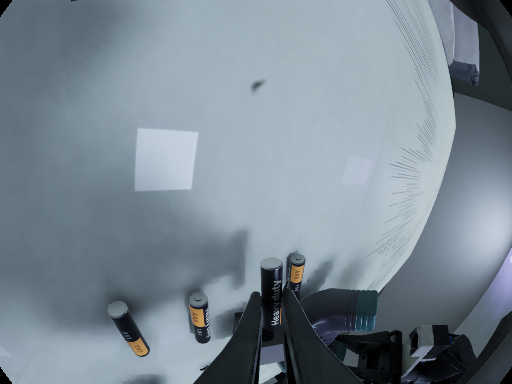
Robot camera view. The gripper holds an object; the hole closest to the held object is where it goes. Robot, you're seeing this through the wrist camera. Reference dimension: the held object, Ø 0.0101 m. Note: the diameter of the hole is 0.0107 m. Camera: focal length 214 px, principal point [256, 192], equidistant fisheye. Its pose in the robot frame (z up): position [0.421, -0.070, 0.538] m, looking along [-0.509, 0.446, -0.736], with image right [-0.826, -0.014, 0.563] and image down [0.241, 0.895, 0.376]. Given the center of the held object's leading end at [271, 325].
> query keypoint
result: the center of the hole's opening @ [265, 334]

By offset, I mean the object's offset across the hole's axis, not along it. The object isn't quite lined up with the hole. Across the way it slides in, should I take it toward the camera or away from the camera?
away

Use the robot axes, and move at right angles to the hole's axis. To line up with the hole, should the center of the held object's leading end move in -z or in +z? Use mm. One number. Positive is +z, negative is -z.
-4.2

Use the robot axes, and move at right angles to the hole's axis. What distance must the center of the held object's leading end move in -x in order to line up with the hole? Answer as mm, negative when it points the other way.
3.1

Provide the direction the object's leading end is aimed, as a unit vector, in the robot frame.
[0.07, 0.98, 0.20]

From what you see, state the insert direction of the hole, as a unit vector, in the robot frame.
[0.14, 0.99, 0.00]

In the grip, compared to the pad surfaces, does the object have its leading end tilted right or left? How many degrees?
0 degrees

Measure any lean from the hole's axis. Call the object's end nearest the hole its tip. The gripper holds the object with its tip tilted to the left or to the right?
The tip is tilted to the right.

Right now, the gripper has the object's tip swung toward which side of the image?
Right

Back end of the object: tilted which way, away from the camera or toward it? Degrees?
Away from the camera, 4°

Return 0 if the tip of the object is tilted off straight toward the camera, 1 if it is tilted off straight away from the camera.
0

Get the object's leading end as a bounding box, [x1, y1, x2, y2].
[262, 319, 280, 332]

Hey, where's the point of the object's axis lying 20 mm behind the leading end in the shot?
[271, 301]

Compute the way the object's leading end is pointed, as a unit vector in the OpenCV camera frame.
[0.04, 0.97, 0.26]

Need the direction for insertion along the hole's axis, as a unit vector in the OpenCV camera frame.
[-0.13, 0.92, 0.37]

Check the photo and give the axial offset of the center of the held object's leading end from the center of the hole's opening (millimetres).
19.4 mm

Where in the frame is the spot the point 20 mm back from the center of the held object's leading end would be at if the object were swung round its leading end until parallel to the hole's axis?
[278, 305]
